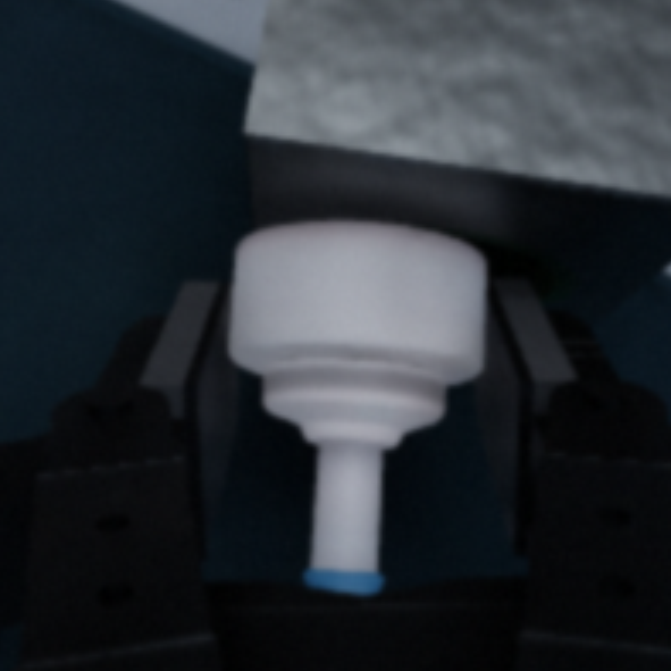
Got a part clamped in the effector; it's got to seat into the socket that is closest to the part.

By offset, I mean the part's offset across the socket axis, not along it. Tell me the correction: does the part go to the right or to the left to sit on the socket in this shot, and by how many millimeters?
To the right, 10.4 millimeters

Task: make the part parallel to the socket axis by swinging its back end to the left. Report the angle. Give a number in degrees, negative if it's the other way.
5

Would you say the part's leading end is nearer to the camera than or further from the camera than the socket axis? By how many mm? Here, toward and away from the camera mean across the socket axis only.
Nearer, 9.3 mm

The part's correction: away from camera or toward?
Away from the camera.

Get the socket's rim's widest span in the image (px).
250 px

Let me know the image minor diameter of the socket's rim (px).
71 px

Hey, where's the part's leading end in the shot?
[361, 258]

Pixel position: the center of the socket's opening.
[431, 271]

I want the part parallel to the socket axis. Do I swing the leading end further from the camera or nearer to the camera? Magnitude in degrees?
Further, 1 degree

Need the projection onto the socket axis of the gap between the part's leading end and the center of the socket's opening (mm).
2.0 mm

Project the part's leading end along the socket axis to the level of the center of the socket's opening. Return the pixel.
[362, 244]

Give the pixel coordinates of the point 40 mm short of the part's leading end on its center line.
[345, 557]

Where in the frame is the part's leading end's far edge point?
[360, 289]
